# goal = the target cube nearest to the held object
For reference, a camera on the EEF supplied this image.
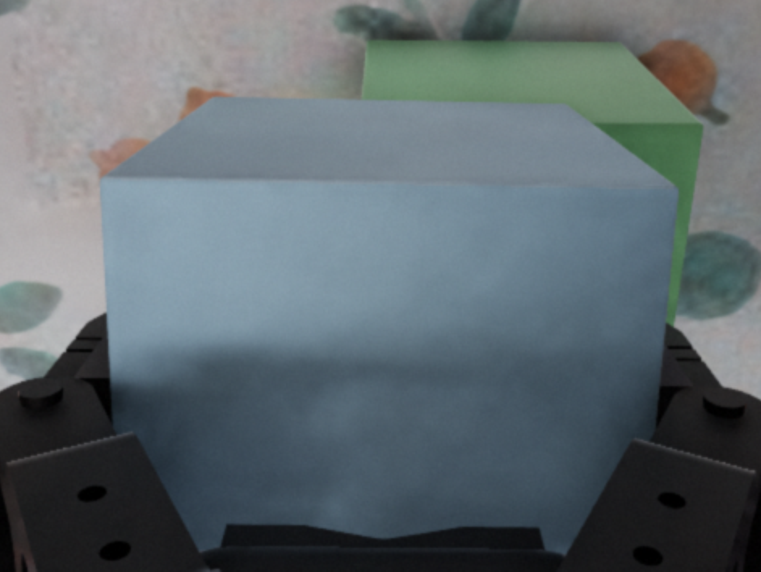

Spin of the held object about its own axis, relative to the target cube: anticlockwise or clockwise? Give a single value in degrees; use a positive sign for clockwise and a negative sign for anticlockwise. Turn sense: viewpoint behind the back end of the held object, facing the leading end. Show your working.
Across its leading end, its midline runs from (215, 267) to (556, 273)
Matched to the target cube, that would run from (215, 268) to (556, 271)
So it's rolled about 1° clockwise
So: 1
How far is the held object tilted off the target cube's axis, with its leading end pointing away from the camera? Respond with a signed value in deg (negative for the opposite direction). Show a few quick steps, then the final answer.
If it were straight, the held object would be seen about 27° from end-on
It's seen about 19° from end-on
Its back end leans 27 - 19 = 8° nearer to the camera, so its leading end points further from the camera
So: 8
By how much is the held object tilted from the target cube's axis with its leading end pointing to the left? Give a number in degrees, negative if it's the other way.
1
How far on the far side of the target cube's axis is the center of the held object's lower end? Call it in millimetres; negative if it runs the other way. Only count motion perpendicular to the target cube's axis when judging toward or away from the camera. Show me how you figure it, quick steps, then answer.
Leading end at (387, 270), target cube at (521, 278)
Gap along the axis ≈ 7.9 mm
Pushed straight on, it lands at (387, 252)
Its miss has a component of 44.5 px nearer to the camera
Scale that way ≈ 4.18 px/mm
Offset = 44.5 / 4.18 = 10.6 mm
So: -10.6
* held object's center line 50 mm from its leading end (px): (385, 380)
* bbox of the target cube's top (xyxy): [356, 119, 706, 415]
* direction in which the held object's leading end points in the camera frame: [-0.02, -0.24, 0.97]
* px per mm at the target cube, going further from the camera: 4.1
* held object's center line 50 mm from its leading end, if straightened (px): (386, 421)
